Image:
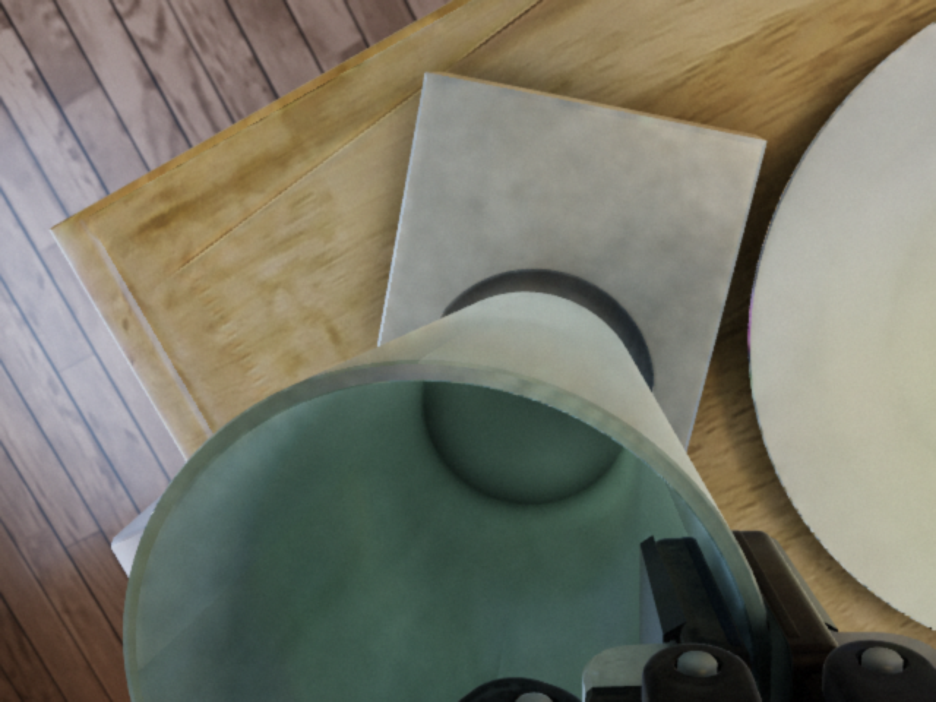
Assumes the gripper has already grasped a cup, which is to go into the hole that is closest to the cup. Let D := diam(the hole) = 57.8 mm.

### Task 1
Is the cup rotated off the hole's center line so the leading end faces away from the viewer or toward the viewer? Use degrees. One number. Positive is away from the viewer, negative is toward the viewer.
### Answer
0
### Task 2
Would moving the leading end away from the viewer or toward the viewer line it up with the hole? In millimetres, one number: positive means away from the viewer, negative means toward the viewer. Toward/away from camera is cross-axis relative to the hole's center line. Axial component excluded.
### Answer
-2.7
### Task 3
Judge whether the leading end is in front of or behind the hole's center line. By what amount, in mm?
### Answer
behind, 2.7 mm
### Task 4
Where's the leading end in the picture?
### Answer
[527, 401]
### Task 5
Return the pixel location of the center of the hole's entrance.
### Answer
[534, 384]
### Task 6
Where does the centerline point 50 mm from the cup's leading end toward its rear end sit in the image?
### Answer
[503, 475]
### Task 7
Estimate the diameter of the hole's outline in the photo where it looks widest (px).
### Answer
236 px
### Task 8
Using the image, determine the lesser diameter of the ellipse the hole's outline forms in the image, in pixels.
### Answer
224 px
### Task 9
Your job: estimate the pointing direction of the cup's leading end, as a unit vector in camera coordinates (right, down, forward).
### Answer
[0.15, -0.25, 0.96]
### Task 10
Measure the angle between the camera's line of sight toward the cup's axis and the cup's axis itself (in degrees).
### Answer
18°
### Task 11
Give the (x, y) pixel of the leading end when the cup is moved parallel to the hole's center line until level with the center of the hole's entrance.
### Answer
[530, 394]
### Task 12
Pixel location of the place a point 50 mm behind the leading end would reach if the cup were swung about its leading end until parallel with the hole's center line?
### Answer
[502, 473]
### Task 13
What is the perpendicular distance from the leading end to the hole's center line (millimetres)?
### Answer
2.7 mm
